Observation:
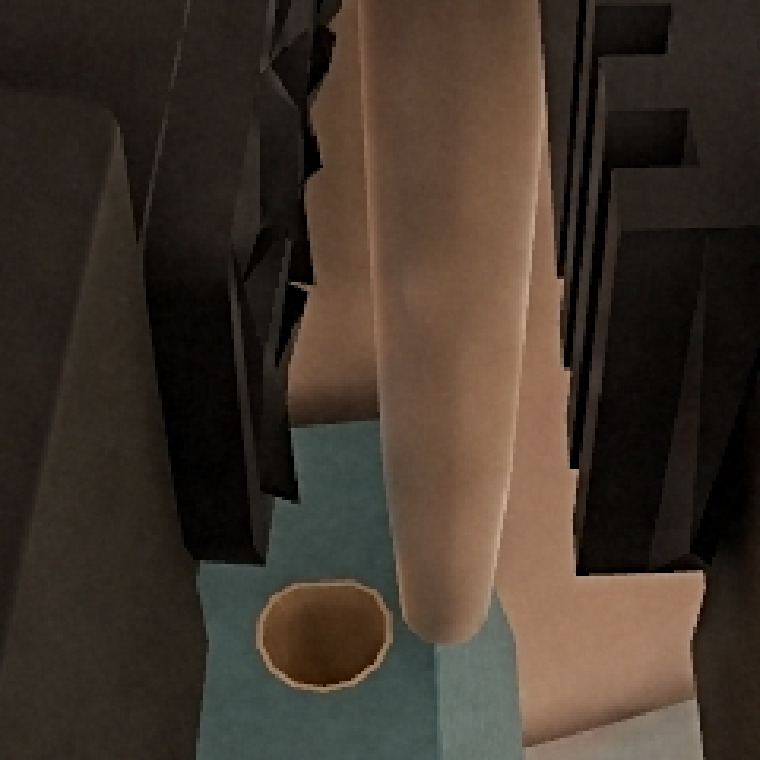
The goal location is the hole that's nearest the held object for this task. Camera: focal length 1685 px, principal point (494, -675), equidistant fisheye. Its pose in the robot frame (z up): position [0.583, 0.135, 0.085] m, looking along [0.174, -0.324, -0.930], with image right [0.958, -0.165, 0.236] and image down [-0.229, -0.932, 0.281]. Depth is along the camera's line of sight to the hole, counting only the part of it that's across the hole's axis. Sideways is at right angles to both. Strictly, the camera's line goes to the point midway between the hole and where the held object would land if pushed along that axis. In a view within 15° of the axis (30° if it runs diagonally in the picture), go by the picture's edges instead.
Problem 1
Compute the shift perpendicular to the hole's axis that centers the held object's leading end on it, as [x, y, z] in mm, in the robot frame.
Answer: [-8.7, 0.0, -2.9]
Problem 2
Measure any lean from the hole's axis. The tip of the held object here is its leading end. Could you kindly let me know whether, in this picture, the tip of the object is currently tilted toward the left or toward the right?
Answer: The tip is tilted toward the left.
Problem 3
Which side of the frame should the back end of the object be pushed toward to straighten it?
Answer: Left
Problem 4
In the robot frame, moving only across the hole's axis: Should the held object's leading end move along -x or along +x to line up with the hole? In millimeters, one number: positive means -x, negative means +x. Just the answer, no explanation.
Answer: +9
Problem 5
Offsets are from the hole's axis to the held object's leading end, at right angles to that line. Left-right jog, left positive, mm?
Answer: 8 mm
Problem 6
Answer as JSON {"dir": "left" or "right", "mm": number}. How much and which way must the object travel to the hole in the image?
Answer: {"dir": "left", "mm": 8}
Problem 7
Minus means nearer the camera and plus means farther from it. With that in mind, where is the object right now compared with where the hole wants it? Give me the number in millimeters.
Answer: -4 mm
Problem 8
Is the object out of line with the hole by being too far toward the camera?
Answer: Yes
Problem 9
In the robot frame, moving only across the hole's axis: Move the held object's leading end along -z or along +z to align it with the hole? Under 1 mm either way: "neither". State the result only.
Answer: -z
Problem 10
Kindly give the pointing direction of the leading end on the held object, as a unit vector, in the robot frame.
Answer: [-0.19, -0.98, -0.03]
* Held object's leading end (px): (444, 617)
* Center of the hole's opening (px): (322, 632)
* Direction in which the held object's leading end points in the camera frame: [-0.03, 0.95, 0.32]
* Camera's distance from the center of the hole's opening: 12.9 cm
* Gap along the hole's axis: 3 mm
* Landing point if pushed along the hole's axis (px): (452, 636)
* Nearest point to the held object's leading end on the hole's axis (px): (312, 614)
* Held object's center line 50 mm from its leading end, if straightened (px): (251, 152)
